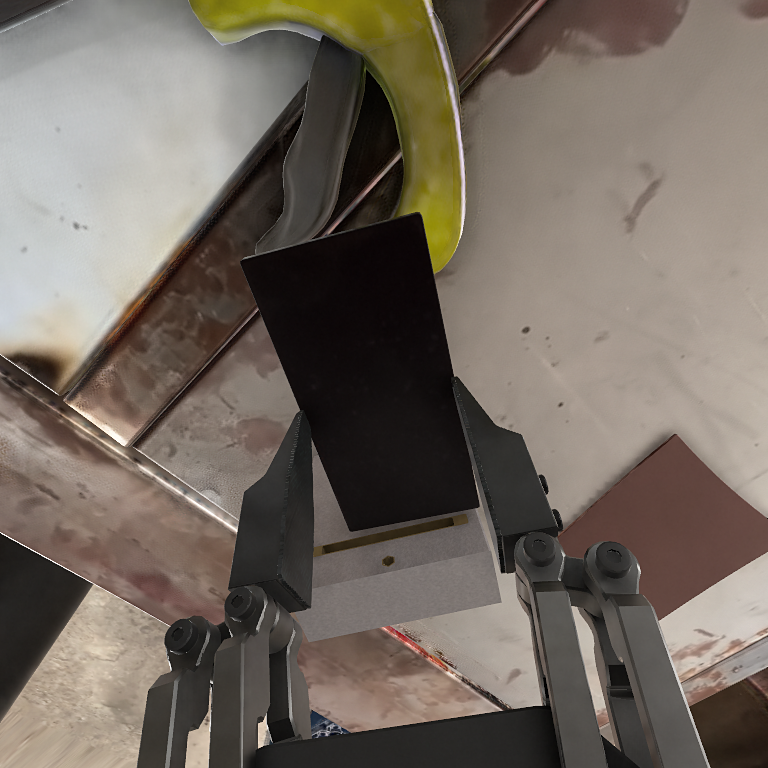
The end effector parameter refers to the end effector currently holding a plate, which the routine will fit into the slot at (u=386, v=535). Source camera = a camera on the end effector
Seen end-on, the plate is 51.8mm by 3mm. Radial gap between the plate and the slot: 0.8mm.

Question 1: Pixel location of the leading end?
(413, 517)
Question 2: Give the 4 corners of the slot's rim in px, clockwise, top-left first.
(322, 546), (452, 517), (454, 525), (321, 554)
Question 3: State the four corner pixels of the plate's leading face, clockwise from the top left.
(350, 527), (478, 502), (480, 508), (349, 533)
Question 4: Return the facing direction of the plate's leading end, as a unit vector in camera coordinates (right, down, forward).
[0.24, 0.84, 0.49]
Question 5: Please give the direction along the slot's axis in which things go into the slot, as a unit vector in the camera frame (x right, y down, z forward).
[0.25, 0.88, 0.40]
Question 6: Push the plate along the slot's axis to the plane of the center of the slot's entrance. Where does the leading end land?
(416, 527)
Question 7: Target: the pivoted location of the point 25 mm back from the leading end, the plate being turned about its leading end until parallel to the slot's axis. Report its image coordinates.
(398, 466)
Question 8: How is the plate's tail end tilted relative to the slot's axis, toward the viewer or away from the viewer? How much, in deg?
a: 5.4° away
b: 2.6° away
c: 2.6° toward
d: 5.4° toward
d
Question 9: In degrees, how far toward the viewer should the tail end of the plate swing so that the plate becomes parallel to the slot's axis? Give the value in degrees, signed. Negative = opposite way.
-5.4
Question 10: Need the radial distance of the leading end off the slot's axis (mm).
12.1 mm
